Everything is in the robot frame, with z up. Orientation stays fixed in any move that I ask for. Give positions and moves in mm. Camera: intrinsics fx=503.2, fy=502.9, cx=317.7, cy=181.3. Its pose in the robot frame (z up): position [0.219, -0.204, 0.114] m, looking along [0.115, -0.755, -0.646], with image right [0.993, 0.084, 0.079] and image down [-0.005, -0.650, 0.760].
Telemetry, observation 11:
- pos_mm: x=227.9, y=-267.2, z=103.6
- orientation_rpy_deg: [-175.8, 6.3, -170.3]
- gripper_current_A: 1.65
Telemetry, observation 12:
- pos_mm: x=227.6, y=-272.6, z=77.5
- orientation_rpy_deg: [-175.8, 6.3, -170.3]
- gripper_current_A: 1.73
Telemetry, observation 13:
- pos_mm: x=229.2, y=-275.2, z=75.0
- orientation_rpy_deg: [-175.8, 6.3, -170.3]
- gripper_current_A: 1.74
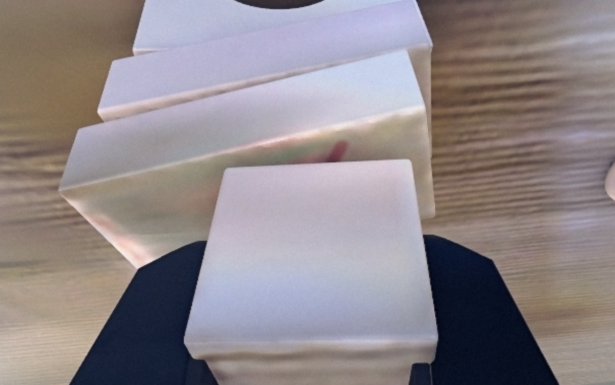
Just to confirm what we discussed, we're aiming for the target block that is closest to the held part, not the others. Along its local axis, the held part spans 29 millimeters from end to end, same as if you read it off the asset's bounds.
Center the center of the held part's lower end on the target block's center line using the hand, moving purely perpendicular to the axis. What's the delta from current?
x=-10.4, y=-0.8, z=0.0
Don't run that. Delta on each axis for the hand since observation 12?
x=1.6, y=-2.6, z=-2.5
